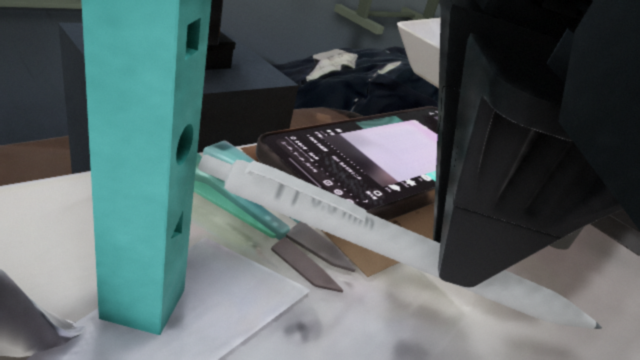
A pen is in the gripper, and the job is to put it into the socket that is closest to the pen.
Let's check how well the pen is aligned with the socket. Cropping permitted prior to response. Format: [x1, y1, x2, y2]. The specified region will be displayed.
[150, 70, 340, 260]
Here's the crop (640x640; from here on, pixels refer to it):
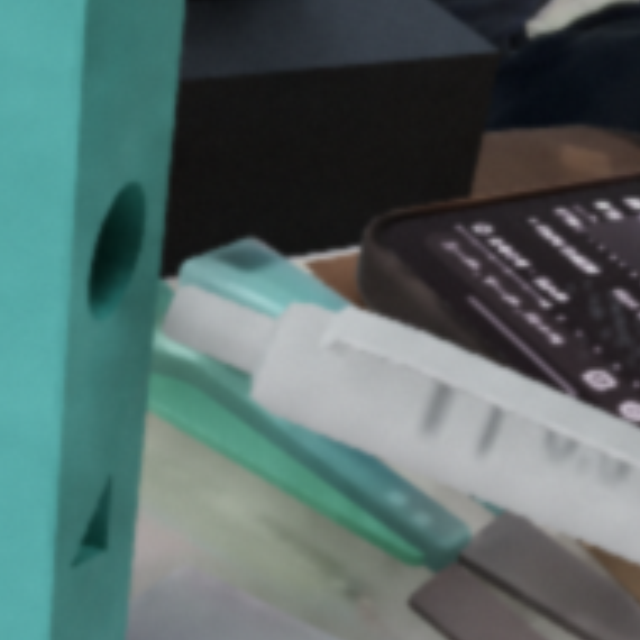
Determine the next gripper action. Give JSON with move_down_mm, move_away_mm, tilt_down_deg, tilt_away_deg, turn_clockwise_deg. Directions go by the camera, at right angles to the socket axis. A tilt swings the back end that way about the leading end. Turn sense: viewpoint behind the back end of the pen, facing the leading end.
{"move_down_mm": -3.4, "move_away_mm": -7.4, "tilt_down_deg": -8, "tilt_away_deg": -9, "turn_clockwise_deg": 0}
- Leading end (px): [171, 308]
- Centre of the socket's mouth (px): [117, 251]
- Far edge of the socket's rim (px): [138, 258]
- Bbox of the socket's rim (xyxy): [87, 181, 145, 320]
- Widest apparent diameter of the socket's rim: 144 px
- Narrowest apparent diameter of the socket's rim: 44 px
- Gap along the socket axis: 3.4 mm
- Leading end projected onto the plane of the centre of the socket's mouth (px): [132, 297]
